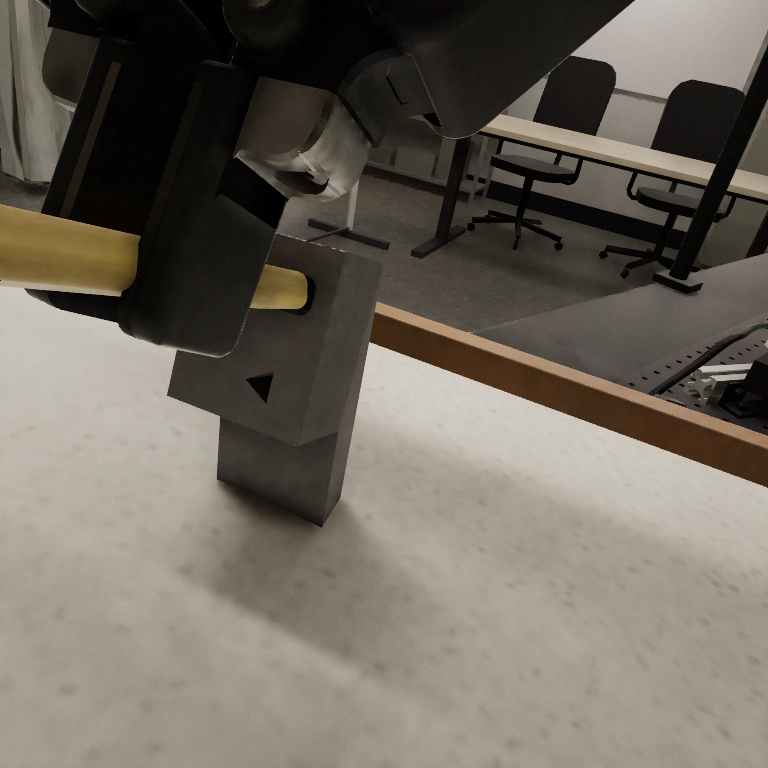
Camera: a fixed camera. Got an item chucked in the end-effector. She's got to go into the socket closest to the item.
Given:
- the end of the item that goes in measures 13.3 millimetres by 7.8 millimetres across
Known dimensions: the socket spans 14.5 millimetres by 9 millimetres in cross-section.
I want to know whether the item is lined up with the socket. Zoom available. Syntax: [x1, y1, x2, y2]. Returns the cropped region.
[220, 190, 390, 360]
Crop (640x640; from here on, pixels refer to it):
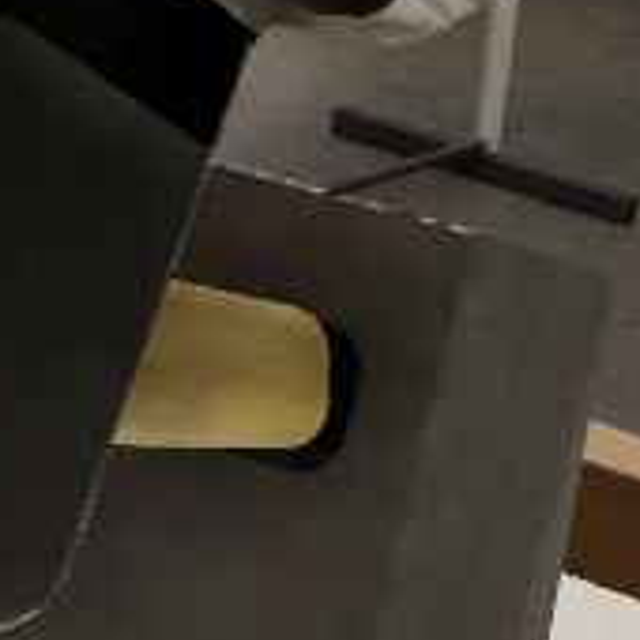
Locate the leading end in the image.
[242, 380]
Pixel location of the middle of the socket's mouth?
[243, 377]
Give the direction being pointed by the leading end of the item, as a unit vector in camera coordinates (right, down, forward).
[0.32, -0.07, 0.94]
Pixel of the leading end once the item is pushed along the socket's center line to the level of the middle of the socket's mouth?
[280, 386]
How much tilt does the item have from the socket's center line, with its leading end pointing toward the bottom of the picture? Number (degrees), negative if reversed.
0
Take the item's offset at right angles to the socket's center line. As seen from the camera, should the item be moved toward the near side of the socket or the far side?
far
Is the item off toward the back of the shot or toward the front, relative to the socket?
Toward the front
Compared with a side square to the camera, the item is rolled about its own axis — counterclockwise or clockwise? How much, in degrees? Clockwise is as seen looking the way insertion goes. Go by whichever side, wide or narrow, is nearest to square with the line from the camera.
8 deg counterclockwise
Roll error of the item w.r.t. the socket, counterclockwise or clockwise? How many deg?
15 deg counterclockwise
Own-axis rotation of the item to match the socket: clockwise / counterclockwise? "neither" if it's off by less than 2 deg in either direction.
clockwise
